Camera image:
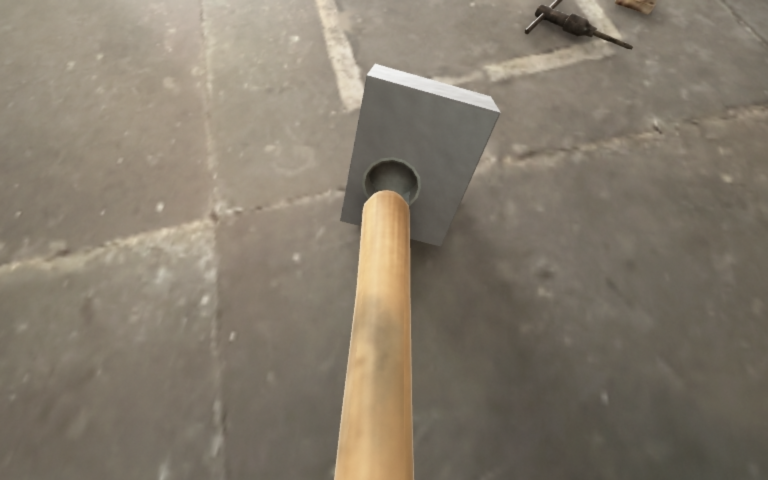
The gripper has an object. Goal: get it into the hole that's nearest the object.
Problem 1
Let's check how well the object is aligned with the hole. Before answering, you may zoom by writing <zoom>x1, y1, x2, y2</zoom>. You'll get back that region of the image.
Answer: <zoom>250, 100, 530, 380</zoom>
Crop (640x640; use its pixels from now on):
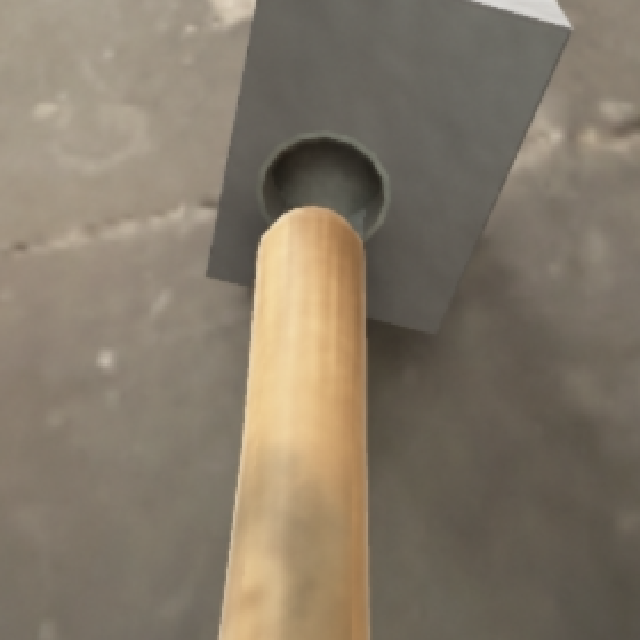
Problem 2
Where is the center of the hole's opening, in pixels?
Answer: (322, 195)
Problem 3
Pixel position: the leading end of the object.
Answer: (311, 237)
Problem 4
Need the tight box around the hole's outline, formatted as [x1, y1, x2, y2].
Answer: [263, 137, 383, 247]
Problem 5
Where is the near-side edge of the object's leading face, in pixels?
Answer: (318, 204)
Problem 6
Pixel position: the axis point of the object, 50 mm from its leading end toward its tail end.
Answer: (312, 387)
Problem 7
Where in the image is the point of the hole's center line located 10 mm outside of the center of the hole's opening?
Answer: (319, 213)
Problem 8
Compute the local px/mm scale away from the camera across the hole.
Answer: 3.4
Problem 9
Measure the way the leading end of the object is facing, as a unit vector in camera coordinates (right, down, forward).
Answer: [0.00, -0.74, 0.67]
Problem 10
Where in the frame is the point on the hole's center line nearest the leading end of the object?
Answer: (321, 202)
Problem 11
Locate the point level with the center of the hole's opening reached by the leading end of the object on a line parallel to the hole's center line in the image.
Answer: (312, 230)
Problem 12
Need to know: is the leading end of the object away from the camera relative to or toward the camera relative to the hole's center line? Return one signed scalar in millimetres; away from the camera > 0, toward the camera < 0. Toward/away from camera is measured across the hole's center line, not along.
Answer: 11
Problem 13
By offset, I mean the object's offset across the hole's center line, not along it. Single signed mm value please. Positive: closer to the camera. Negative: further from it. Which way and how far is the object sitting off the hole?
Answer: -11
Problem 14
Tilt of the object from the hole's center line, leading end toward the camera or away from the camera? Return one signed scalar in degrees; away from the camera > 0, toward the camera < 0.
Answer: -10
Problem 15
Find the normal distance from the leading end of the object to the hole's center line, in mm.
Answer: 11 mm
